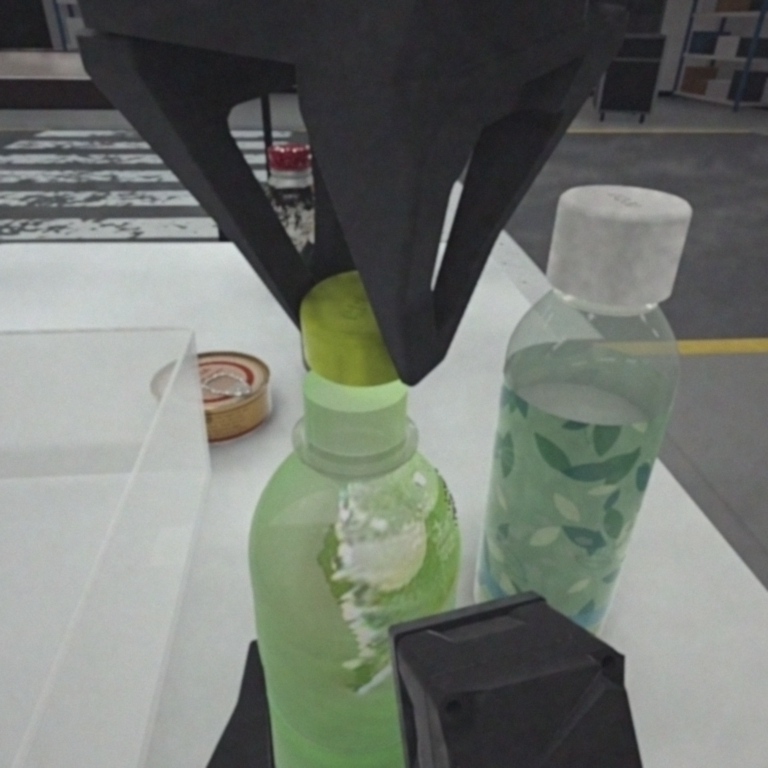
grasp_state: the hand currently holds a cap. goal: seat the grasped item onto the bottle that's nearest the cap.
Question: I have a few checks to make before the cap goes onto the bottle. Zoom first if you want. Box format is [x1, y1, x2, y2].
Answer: [260, 210, 480, 430]
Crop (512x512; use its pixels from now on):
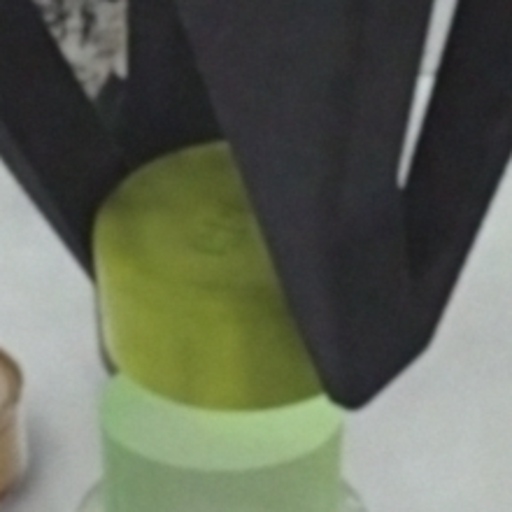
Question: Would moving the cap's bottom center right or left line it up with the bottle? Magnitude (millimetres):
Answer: 3 mm left
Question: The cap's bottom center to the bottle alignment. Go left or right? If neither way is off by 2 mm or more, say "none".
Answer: left
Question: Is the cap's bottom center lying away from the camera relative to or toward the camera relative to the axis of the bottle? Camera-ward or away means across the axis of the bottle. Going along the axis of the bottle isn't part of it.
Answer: away
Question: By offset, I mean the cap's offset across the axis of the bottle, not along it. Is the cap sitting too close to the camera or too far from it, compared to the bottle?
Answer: Too far
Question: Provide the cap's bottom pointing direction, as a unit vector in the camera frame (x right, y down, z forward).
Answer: [0.02, 0.75, 0.66]
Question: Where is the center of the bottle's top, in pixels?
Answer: (221, 401)
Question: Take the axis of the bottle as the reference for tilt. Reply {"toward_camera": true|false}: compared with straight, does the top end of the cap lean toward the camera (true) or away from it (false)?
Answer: {"toward_camera": true}
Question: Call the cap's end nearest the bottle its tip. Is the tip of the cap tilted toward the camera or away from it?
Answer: away
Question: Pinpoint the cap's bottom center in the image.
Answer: (245, 319)
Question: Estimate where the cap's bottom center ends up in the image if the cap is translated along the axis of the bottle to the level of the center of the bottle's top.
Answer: (245, 364)
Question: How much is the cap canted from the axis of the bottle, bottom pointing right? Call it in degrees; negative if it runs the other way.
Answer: 2
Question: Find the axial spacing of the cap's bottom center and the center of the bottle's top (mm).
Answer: 6
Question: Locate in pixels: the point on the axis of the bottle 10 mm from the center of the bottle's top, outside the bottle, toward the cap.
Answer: (221, 316)
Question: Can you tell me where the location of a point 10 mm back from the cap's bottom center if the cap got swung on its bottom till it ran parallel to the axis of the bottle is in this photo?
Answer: (245, 233)
